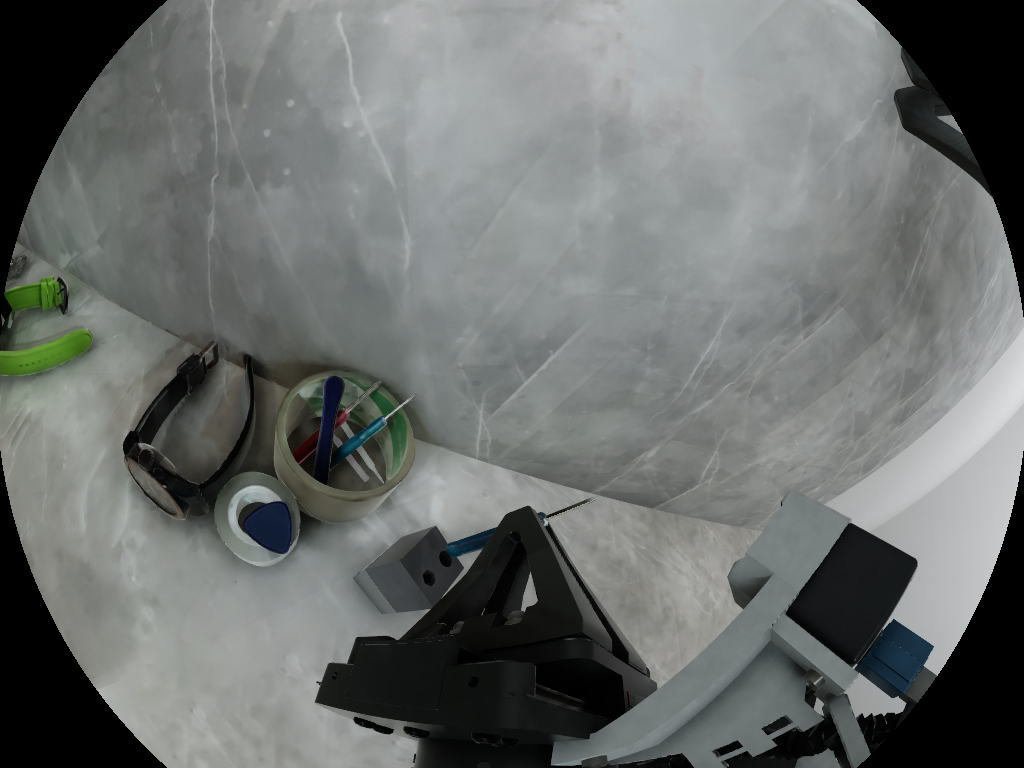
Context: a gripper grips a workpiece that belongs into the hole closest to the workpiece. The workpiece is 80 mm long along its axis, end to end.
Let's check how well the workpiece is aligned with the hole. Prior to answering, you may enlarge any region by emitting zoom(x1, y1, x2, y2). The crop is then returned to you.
zoom(410, 500, 510, 600)
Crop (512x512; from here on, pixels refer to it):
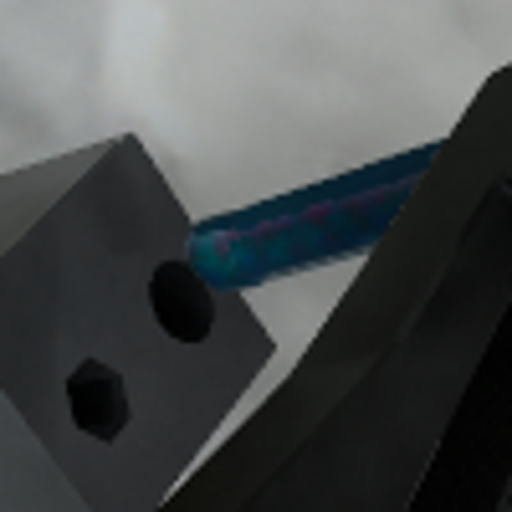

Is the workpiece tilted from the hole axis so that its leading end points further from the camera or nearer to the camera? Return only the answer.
Nearer

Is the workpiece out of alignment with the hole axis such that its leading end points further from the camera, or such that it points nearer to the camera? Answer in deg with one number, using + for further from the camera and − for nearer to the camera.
-4

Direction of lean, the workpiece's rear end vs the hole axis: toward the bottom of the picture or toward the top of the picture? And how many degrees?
Up, 1°

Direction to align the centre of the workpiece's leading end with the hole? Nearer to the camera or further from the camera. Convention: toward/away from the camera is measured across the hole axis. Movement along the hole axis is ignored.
Further

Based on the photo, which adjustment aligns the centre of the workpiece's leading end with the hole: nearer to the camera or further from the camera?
Further
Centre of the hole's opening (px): (182, 302)
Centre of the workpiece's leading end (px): (201, 259)
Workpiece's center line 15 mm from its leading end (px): (321, 222)
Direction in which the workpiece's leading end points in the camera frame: [-0.84, 0.46, 0.30]
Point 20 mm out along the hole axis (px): (331, 261)
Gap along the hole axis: 7 mm
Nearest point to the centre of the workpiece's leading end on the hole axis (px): (234, 288)
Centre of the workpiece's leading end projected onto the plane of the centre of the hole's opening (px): (148, 274)
